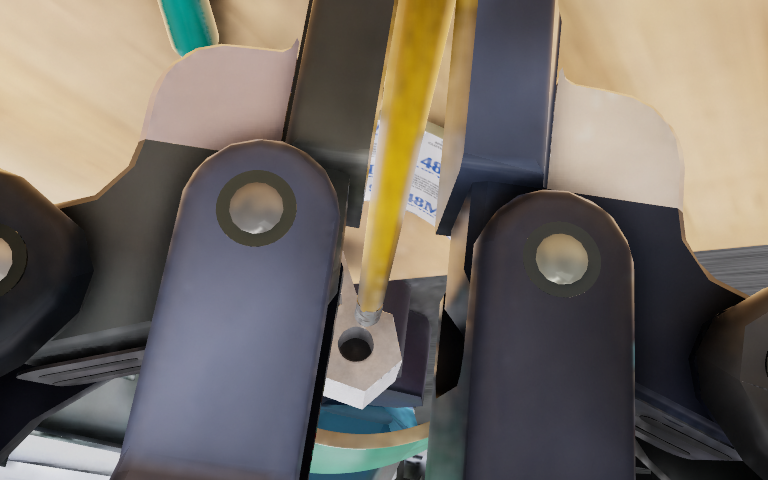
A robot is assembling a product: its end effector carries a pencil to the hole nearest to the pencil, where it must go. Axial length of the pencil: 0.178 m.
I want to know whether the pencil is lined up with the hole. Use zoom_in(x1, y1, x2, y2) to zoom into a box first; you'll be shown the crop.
zoom_in(300, 260, 430, 390)
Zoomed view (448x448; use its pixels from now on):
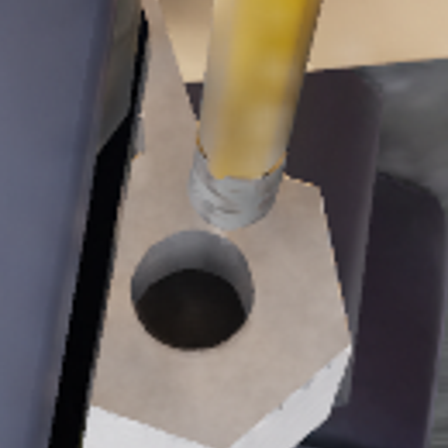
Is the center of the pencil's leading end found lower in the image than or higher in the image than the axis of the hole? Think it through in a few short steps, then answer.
Leading end at (232, 187), hole at (193, 290)
Gap along the axis ≈ 31.8 mm
Pushed straight in, it lands at (221, 277)
Its miss has a component of 12.7 px toward the top of the picture
Scale that way ≈ 9.87 px/mm
Offset = 12.7 / 9.87 = 1.3 mm
=> Higher
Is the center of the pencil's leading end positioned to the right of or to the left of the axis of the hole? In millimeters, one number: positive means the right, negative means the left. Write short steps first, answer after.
Leading end at (232, 187), hole at (193, 290)
Gap along the axis ≈ 31.8 mm
Pushed straight in, it lands at (221, 277)
Its miss has a component of 27.3 px to the right
Scale that way ≈ 10.08 px/mm
Offset = 27.3 / 10.08 = 2.7 mm
=> 2.7
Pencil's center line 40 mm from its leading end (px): (261, 29)
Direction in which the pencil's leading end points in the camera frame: [-0.07, 0.38, 0.92]
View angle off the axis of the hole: 14°
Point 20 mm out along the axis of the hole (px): (198, 236)
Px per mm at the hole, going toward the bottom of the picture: 9.9
